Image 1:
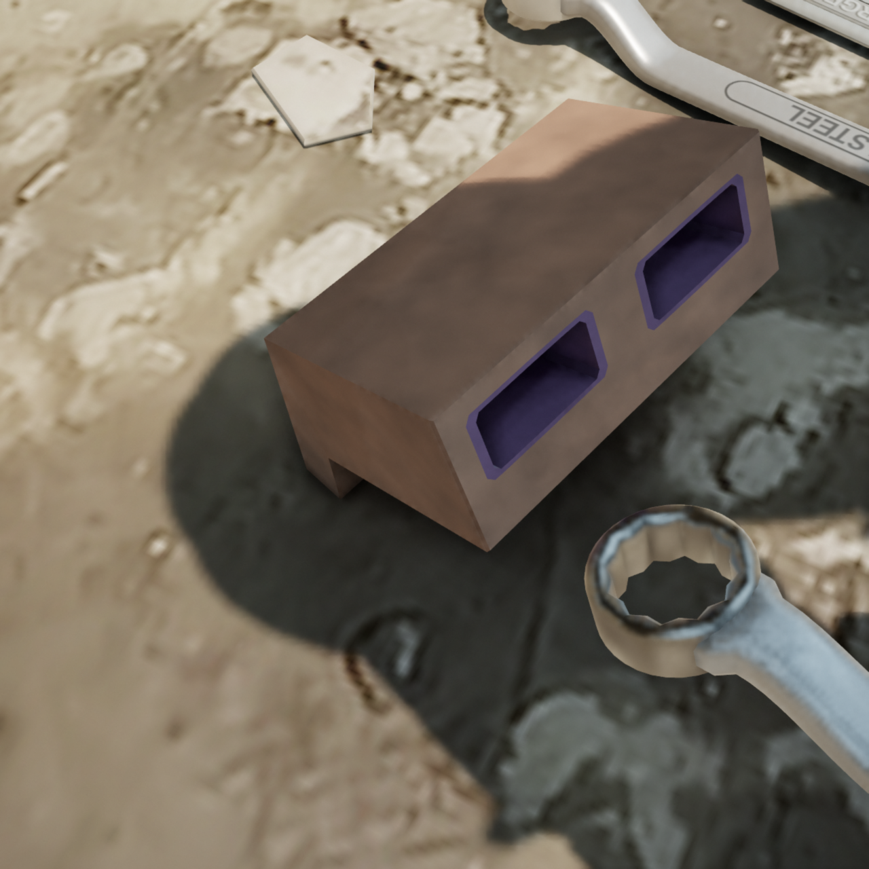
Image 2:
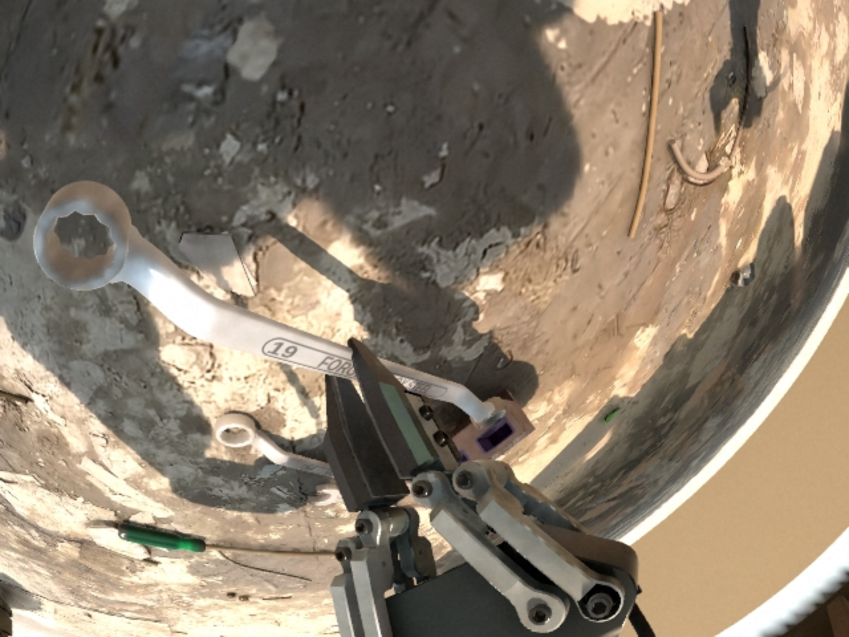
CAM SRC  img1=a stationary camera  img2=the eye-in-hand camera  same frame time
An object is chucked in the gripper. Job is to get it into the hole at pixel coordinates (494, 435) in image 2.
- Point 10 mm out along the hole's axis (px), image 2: [491, 436]
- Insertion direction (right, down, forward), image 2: [0.44, 0.25, 0.86]
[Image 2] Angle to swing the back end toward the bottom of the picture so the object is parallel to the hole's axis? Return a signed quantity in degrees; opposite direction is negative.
3
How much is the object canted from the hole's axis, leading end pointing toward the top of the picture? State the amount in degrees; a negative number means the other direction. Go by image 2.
-3
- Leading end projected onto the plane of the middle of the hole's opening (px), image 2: [503, 414]
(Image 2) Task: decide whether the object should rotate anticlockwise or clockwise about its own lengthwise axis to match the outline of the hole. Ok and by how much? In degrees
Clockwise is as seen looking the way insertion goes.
0°
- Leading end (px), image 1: [608, 551]
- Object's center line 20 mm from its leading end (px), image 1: [713, 611]
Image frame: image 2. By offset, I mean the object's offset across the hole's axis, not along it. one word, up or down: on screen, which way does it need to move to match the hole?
down
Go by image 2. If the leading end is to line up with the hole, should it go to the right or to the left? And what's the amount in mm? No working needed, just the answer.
Left, 7.5 mm
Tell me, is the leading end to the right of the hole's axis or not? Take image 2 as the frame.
Yes
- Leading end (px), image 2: [494, 414]
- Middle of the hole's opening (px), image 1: [540, 394]
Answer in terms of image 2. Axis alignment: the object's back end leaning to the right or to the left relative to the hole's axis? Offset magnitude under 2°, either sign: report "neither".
Left
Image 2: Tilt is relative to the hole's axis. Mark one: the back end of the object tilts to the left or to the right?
left
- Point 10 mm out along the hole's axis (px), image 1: [582, 412]
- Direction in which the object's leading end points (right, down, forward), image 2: [0.49, 0.29, 0.82]
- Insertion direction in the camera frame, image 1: [-0.64, -0.33, 0.69]
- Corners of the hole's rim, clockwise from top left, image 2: [476, 439], [503, 418], [513, 432], [486, 453]
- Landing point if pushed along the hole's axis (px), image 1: [493, 489]
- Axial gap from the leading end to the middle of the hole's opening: 26.6 mm
